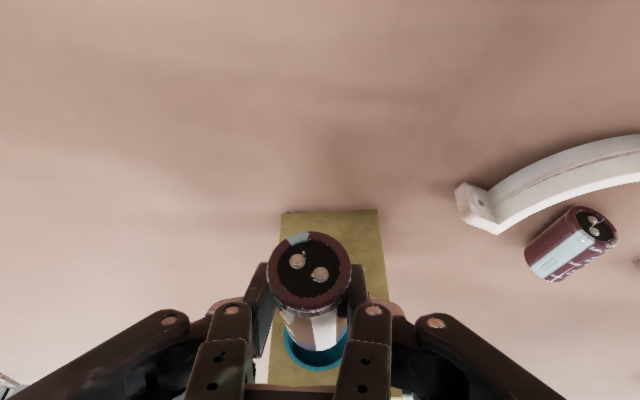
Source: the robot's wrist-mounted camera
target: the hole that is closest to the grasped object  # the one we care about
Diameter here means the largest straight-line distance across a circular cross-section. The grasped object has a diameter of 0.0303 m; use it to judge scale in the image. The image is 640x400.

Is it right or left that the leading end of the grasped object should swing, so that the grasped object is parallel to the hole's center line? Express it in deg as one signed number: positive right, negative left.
1

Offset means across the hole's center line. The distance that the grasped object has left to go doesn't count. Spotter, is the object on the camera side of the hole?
No

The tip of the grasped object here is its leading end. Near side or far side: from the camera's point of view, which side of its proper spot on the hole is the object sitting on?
Far side

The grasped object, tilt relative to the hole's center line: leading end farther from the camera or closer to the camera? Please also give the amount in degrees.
Farther, 6 degrees

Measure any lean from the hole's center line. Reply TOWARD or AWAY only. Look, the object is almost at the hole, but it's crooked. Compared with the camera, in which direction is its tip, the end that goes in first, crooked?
AWAY
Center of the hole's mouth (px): [319, 332]
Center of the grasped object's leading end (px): [316, 319]
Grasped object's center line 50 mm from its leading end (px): [310, 278]
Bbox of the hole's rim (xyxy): [287, 302, 351, 366]
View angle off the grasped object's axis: 17 degrees
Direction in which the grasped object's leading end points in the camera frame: [0.04, 0.57, 0.82]
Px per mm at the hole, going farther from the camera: 1.9
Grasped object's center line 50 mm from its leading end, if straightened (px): [305, 267]
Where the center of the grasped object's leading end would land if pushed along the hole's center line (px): [319, 329]
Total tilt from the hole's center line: 6 degrees
